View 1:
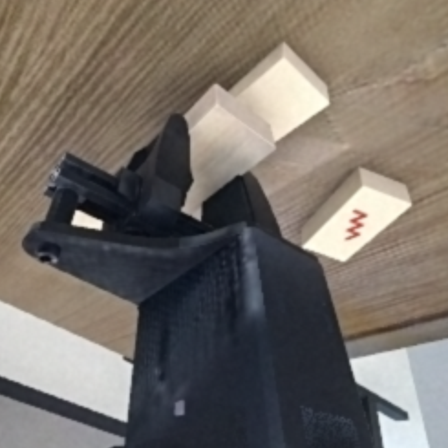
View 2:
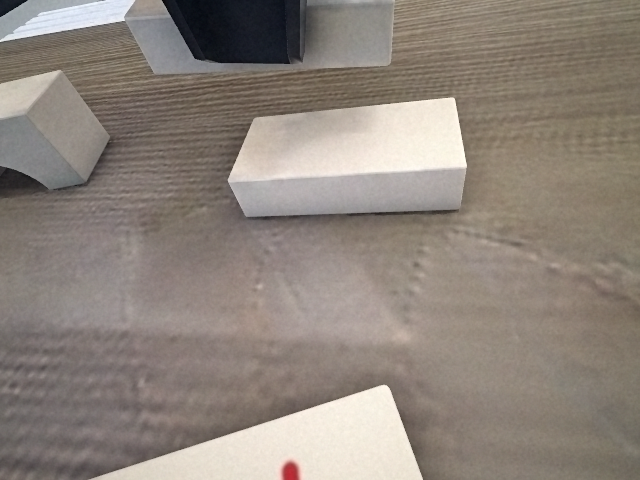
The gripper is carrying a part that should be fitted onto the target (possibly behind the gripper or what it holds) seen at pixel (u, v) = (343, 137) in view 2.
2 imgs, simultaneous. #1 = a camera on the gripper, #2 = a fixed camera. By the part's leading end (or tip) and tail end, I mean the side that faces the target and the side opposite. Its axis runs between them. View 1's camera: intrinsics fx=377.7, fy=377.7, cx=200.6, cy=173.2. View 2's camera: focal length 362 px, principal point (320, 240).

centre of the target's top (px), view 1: (254, 123)
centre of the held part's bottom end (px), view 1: (194, 150)
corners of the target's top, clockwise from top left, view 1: (186, 139), (283, 56), (332, 104), (231, 173)
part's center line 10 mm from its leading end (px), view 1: (194, 166)
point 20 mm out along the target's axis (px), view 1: (251, 151)
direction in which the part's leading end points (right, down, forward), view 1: [-0.01, -0.70, 0.71]
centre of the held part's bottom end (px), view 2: (276, 37)
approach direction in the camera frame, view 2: [0.19, 0.62, 0.76]
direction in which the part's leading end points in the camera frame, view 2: [0.11, 0.52, 0.85]
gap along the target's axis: 21.2 mm
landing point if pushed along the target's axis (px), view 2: (295, 107)
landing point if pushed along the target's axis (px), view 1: (201, 121)
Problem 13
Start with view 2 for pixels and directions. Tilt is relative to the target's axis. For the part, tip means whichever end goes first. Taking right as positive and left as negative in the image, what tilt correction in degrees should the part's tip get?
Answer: 3°
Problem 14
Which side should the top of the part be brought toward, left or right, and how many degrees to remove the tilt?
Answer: Left, 3°
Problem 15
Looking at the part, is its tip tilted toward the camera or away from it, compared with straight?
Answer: away
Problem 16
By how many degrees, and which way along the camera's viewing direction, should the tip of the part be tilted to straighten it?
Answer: 8° toward the camera
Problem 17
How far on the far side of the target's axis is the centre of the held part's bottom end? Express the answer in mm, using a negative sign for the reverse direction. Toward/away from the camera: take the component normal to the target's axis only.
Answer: 21.0
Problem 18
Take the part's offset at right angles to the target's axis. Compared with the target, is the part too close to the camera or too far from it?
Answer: Too far
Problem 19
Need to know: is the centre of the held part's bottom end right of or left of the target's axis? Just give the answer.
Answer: left
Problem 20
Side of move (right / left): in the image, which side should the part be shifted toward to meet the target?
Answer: Right
